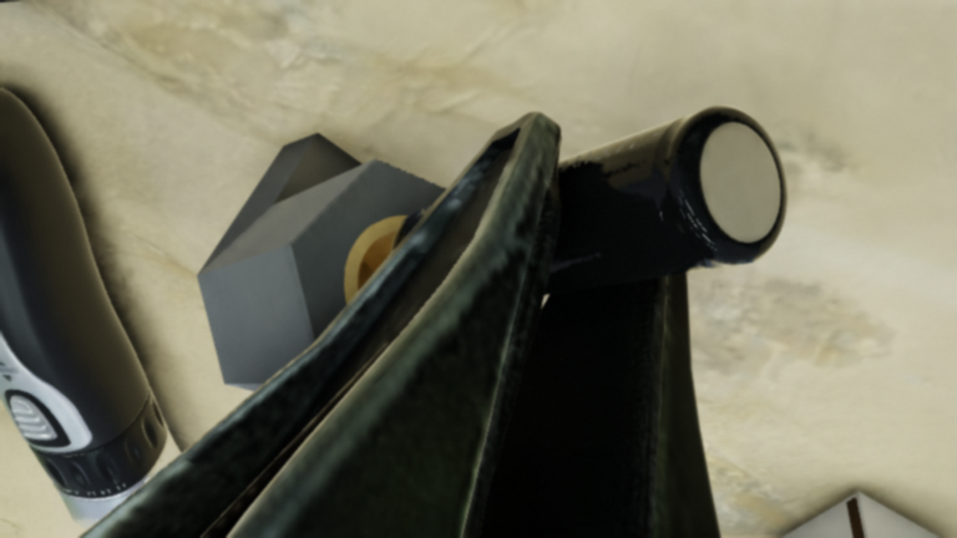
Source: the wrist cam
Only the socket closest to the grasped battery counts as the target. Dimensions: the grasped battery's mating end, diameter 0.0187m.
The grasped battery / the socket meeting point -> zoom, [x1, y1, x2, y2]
[280, 48, 770, 538]
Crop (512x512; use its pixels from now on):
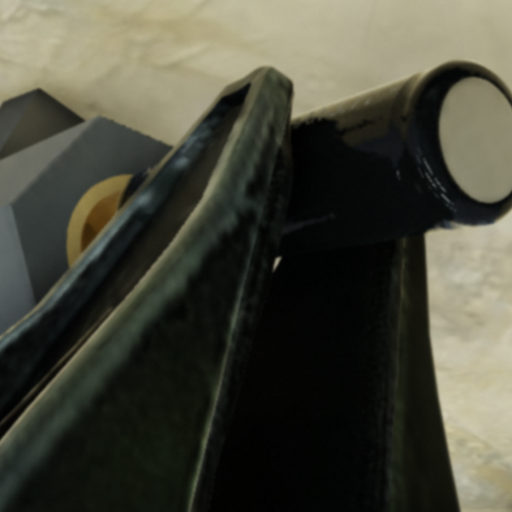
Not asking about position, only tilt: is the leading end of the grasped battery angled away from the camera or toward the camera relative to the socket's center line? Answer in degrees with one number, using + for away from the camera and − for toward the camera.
1
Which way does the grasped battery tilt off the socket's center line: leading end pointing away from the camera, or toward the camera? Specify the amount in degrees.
1 degree away
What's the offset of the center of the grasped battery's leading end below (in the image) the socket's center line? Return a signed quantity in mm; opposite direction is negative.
-3.7
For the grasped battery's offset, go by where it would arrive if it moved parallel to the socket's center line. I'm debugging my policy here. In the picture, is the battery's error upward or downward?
Upward
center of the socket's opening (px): [134, 248]
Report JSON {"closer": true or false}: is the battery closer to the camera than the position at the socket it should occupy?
{"closer": false}
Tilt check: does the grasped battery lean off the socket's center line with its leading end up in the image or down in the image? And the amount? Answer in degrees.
0 degrees
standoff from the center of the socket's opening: 1.0 mm
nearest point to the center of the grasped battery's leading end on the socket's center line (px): [138, 248]
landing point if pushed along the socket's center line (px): [155, 222]
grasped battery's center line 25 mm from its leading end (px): [248, 200]
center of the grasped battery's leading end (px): [158, 221]
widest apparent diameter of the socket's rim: 120 px
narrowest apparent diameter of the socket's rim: 103 px
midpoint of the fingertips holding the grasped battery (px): [278, 170]
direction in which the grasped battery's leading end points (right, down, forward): [-0.57, 0.11, 0.82]
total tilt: 1 degree
